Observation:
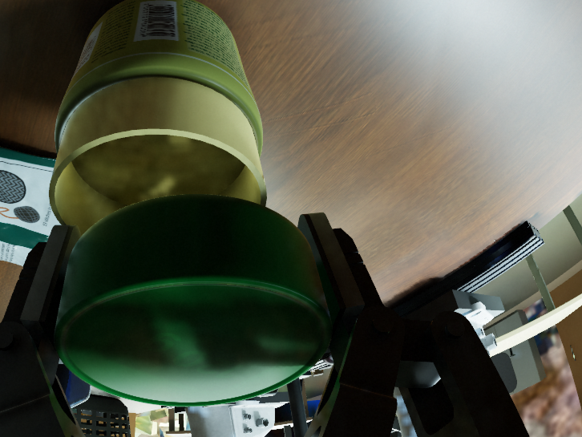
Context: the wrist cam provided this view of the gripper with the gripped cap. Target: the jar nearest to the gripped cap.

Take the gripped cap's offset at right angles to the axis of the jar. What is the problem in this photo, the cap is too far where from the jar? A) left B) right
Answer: B
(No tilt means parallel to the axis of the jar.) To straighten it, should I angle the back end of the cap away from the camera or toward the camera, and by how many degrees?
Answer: Away from the camera, 13.1 degrees
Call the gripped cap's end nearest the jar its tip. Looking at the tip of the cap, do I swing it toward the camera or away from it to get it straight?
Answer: Toward
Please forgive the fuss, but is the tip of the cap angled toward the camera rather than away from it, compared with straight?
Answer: No
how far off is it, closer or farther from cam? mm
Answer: farther, 11.1 mm
